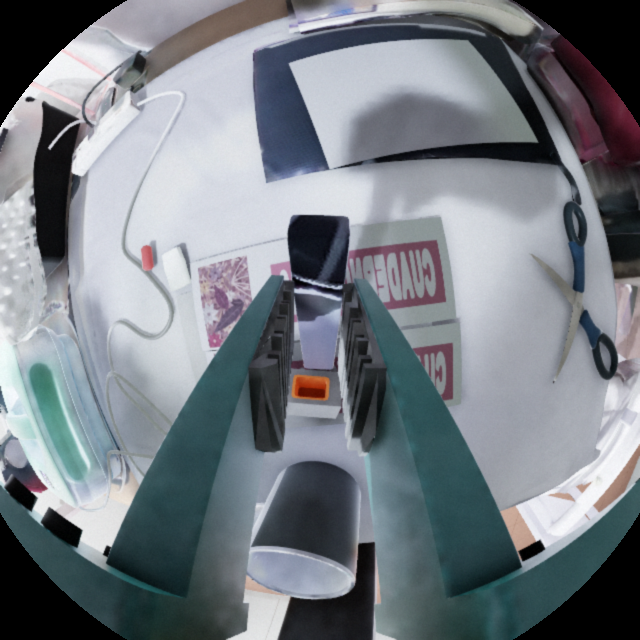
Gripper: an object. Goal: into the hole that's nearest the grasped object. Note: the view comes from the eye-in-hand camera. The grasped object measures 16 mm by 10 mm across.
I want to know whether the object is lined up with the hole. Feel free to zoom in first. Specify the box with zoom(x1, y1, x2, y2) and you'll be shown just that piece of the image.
zoom(270, 280, 390, 400)
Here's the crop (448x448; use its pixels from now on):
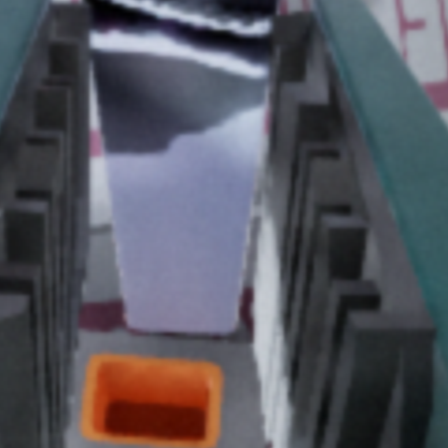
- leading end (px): (182, 302)
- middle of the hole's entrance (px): (151, 401)
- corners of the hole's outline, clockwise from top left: (98, 359), (212, 369), (206, 443), (90, 433)
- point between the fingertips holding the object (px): (177, 127)
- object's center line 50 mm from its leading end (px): (182, 119)
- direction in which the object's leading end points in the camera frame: [0.00, 0.51, 0.86]
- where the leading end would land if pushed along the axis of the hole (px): (181, 339)
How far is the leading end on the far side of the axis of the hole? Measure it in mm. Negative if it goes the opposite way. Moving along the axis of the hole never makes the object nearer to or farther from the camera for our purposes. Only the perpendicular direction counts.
10.4
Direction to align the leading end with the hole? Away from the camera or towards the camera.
towards
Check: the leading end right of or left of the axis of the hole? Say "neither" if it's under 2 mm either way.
right
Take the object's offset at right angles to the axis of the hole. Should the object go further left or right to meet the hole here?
left
